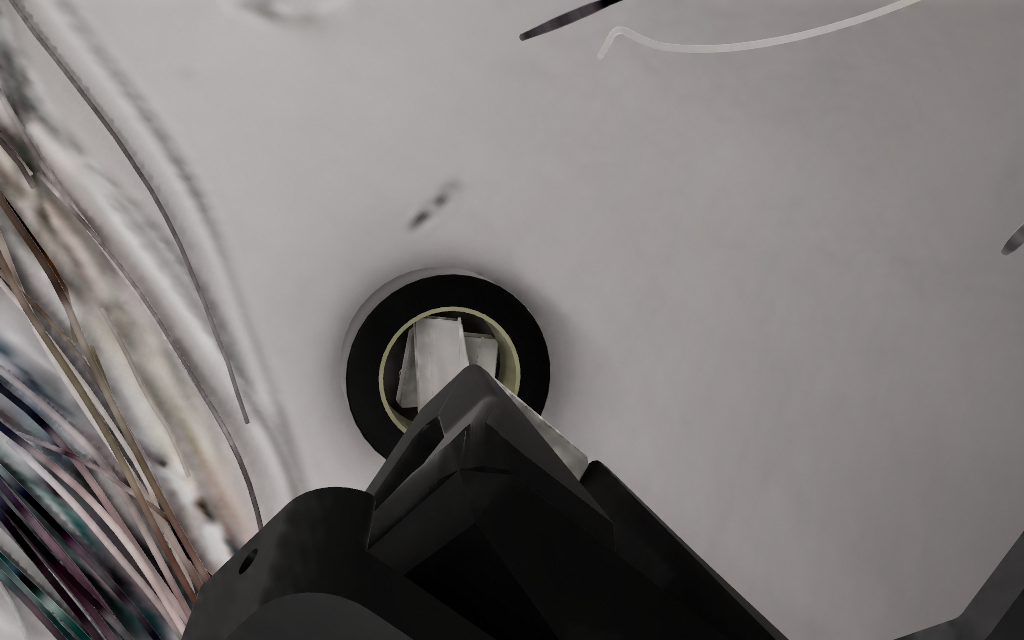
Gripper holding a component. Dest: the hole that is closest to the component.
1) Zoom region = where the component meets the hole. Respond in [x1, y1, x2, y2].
[210, 130, 720, 640]
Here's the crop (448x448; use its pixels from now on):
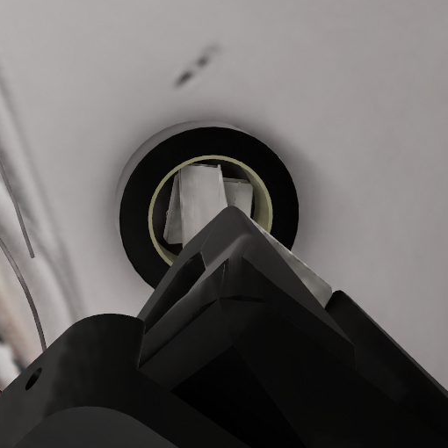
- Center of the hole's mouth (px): (211, 217)
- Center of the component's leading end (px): (253, 283)
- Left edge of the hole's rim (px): (151, 220)
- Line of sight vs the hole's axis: 15°
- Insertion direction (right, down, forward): [-0.23, -0.15, 0.96]
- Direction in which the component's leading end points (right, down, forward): [-0.26, -0.19, 0.95]
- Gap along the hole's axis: 105.0 mm
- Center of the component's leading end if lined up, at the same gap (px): (299, 316)
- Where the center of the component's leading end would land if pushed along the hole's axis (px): (180, 195)
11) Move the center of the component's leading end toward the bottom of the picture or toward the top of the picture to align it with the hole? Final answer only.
Down
